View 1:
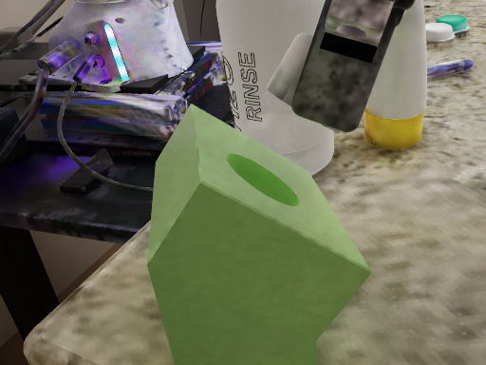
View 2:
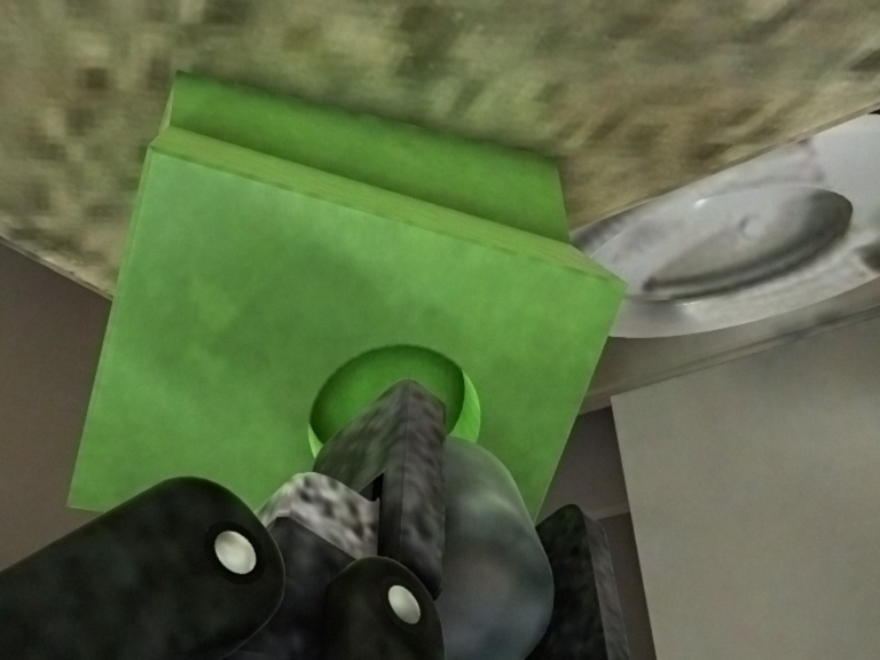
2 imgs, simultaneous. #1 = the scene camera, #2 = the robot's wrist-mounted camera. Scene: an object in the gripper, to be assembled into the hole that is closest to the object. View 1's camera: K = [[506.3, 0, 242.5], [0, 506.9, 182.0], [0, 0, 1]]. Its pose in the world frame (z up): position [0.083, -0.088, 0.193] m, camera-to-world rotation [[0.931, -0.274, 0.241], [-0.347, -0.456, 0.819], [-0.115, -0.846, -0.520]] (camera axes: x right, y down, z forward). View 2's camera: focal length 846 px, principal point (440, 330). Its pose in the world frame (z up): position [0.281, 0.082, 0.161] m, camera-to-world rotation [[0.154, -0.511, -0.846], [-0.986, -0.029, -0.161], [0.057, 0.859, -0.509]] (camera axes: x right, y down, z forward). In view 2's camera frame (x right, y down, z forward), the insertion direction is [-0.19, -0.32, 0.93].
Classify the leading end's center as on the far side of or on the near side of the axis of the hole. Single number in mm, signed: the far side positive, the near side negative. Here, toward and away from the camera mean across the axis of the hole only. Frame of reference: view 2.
2.9
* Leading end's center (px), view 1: (303, 110)
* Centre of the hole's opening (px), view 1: (263, 179)
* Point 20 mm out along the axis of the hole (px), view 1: (293, 134)
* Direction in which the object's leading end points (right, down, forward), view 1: [-0.50, 0.83, 0.24]
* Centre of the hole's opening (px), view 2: (396, 425)
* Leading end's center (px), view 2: (425, 522)
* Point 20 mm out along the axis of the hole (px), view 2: (413, 477)
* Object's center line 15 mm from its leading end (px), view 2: (438, 581)
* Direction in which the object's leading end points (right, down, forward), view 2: [-0.13, -0.34, 0.93]
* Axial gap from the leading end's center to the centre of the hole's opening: 29.3 mm
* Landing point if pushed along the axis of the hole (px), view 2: (397, 439)
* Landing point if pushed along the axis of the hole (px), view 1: (257, 177)

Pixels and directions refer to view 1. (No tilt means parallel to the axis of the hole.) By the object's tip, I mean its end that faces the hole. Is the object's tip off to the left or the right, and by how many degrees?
The right, 3°

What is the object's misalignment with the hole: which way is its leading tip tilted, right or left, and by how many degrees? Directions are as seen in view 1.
Right, 3 degrees
